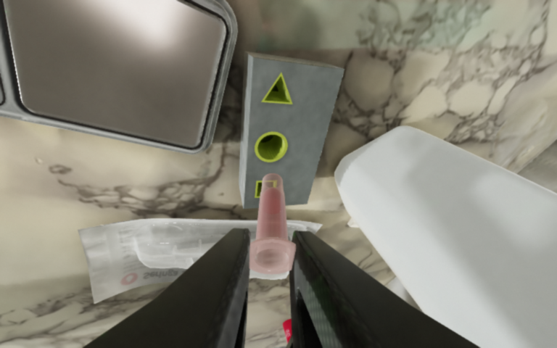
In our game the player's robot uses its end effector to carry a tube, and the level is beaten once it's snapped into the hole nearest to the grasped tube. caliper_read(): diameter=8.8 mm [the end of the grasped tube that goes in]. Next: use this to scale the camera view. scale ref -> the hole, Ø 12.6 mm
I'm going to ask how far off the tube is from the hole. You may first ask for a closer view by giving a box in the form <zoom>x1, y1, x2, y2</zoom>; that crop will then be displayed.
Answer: <zoom>200, 110, 380, 290</zoom>
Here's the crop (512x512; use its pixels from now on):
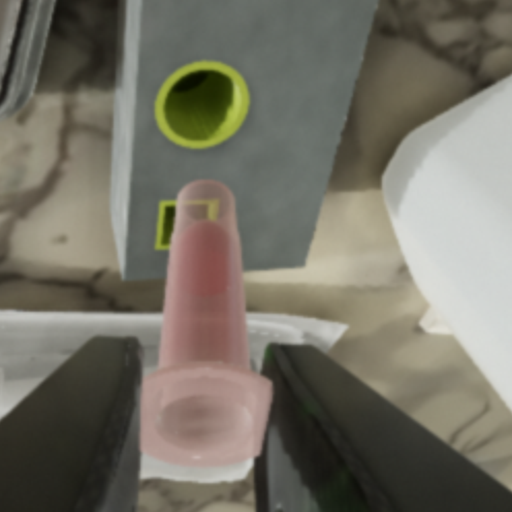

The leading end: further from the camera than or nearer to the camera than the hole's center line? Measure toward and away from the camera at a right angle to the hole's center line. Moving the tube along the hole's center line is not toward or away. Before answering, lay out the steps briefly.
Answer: Leading end at (205, 202), hole at (202, 106)
Gap along the axis ≈ 19.9 mm
Pushed straight in, it lands at (177, 130)
Its miss has a component of 11.7 px further from the camera
Scale that way ≈ 5.42 px/mm
Offset = 11.7 / 5.42 = 2.2 mm
=> Further

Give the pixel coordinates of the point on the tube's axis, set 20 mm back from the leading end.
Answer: (204, 317)

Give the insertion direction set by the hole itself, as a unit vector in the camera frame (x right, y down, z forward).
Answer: [-0.26, -0.55, 0.79]

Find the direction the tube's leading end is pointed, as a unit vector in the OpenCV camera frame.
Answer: [-0.02, -0.58, 0.81]

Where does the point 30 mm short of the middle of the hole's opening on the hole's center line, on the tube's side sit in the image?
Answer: (260, 220)

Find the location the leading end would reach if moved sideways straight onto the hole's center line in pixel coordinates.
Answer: (237, 174)

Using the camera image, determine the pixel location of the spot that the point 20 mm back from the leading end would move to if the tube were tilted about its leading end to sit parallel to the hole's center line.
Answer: (248, 310)

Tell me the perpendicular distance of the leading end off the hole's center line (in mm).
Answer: 5.8
